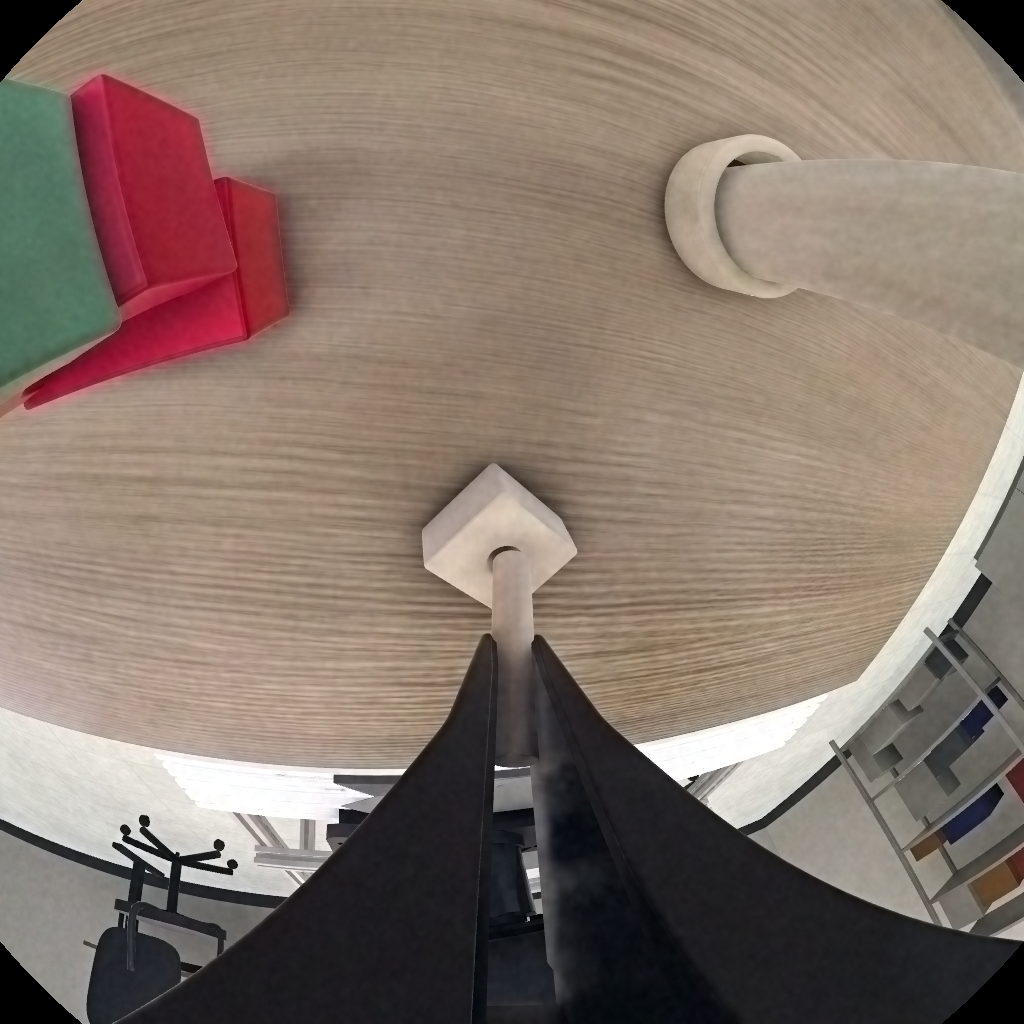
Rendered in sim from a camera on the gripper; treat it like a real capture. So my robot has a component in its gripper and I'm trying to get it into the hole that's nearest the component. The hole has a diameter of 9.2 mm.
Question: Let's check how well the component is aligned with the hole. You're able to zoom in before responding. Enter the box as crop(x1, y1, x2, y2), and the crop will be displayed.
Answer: crop(410, 430, 660, 680)
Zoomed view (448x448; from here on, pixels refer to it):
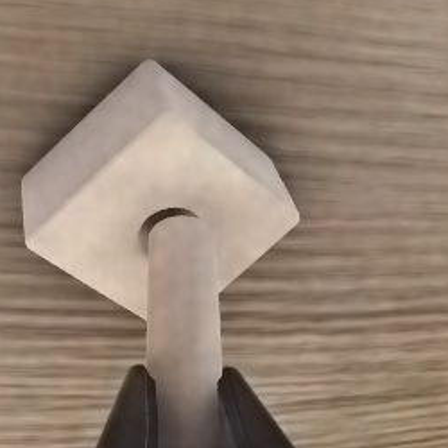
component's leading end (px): (182, 236)
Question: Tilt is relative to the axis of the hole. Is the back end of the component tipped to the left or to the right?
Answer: left
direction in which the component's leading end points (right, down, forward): [-0.01, -0.68, 0.73]
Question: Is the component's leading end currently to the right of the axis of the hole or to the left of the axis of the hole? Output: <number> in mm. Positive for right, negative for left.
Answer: 1
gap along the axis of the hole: 6 mm
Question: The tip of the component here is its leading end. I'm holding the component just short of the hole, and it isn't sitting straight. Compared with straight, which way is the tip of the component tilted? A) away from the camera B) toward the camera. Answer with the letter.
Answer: B
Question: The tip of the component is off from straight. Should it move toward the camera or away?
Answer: away
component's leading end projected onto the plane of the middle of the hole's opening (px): (174, 212)
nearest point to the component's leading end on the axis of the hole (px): (178, 261)
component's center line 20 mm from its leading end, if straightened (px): (215, 341)
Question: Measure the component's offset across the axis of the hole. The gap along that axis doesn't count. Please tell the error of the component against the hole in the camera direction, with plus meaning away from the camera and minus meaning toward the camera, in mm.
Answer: -4 mm
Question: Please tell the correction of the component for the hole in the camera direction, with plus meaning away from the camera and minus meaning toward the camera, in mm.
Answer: +4 mm
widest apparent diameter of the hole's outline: 66 px
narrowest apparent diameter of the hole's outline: 51 px
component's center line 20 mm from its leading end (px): (183, 362)
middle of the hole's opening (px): (171, 236)
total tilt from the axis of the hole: 14.8 deg
